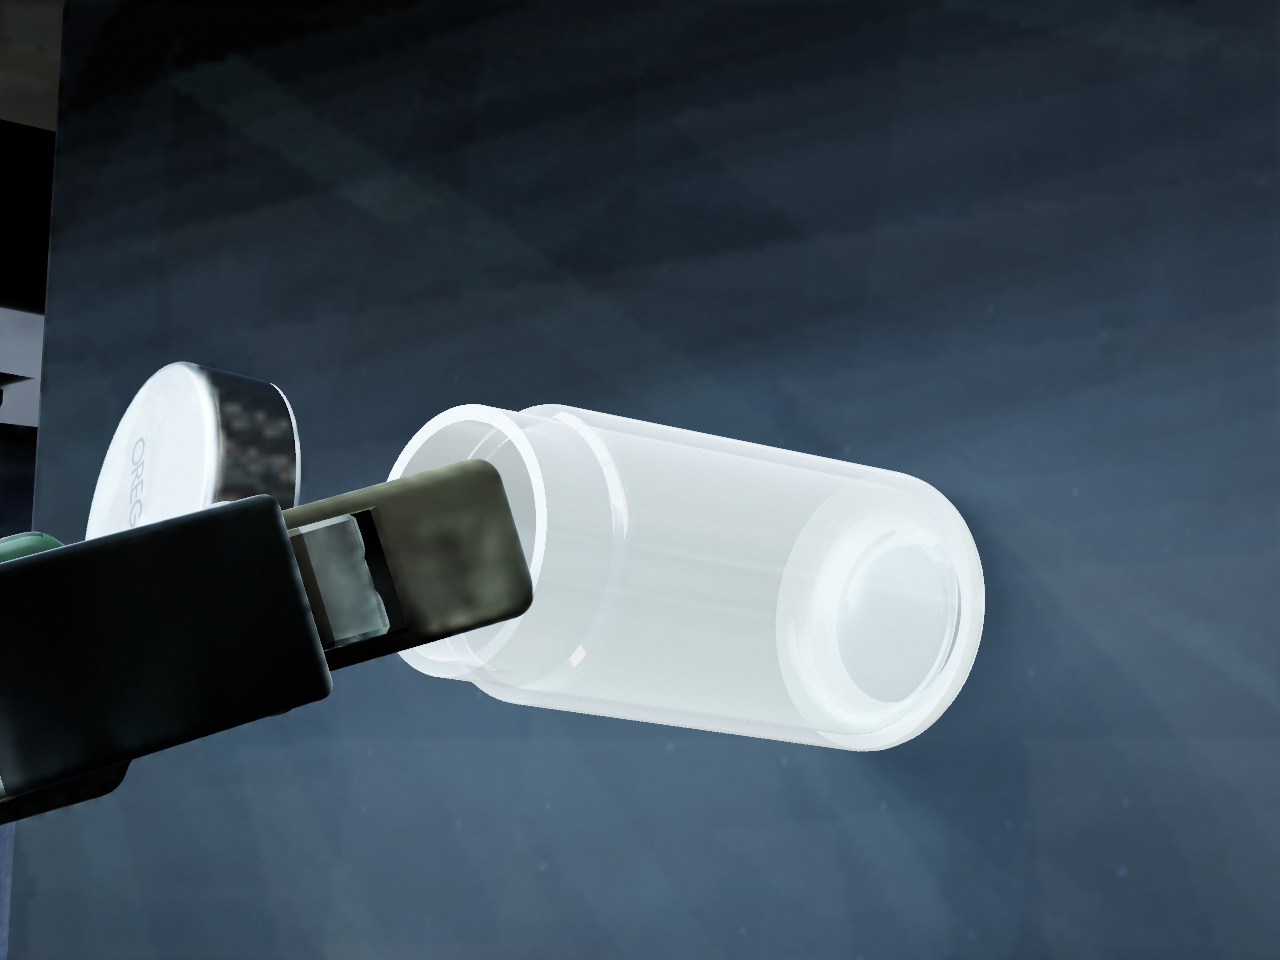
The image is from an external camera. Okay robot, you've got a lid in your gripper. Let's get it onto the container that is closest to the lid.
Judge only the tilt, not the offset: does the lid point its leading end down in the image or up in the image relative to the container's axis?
Down
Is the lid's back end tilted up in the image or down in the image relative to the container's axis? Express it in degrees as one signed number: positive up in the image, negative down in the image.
3
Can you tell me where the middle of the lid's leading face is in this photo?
(232, 536)
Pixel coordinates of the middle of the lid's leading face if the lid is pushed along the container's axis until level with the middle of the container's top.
(377, 559)
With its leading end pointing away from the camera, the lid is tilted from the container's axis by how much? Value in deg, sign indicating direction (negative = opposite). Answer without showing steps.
-15
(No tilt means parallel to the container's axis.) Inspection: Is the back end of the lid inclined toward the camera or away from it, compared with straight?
The back end is inclined 15° away from the camera.
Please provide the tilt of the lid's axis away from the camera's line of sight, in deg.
68
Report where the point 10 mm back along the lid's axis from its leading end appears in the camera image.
(166, 521)
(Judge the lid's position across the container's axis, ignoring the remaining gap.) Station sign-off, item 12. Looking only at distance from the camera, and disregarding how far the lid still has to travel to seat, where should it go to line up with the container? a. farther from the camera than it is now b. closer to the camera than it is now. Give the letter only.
b
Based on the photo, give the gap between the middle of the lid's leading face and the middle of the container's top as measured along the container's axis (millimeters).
25.7
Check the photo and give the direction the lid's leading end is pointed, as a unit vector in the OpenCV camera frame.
[0.87, 0.21, 0.45]
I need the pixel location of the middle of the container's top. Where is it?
(455, 540)
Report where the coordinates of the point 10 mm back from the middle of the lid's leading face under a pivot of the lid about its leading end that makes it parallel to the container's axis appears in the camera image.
(174, 527)
